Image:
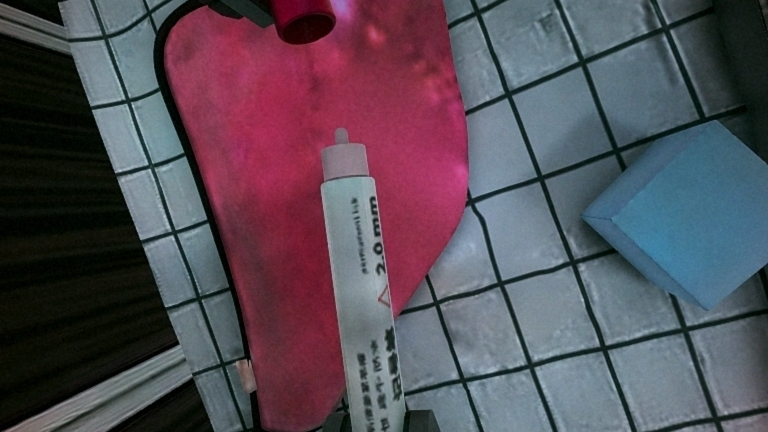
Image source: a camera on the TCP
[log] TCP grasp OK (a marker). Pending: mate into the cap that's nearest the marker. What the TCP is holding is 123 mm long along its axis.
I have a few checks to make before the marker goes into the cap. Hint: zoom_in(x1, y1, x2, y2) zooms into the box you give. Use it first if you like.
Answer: zoom_in(170, 0, 550, 380)
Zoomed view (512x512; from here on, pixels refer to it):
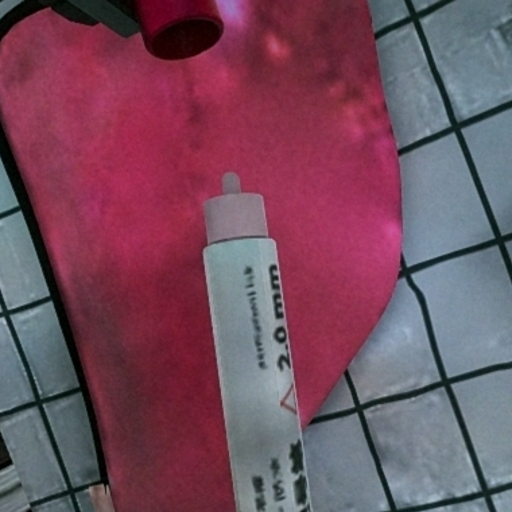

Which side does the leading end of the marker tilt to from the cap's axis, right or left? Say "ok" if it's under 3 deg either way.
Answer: right

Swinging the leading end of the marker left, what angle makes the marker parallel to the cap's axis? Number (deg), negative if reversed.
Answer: +10.4

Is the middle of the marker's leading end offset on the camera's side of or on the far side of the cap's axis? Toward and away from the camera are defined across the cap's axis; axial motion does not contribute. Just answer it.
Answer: far side

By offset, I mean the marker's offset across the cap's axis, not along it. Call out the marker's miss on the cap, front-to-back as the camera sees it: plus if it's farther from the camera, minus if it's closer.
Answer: +4.5 mm

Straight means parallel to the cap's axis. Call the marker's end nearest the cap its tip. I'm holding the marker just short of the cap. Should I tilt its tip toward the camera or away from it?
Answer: Toward the camera.

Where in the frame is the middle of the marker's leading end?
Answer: (229, 172)

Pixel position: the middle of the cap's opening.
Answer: (186, 40)

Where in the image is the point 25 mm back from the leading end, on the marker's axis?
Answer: (245, 291)

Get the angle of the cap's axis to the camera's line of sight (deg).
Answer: 62.9

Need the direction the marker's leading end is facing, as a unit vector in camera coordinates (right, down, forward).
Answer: [-0.14, -0.99, 0.04]

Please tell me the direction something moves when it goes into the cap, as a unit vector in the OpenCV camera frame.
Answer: [-0.31, -0.95, 0.01]

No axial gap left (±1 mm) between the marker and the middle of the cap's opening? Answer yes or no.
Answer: no

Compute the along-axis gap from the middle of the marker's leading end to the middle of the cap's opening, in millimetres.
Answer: 26.7

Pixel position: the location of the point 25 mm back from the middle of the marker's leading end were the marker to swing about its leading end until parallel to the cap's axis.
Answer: (266, 286)

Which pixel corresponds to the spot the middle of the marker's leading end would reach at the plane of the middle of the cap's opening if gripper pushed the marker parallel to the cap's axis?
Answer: (189, 50)
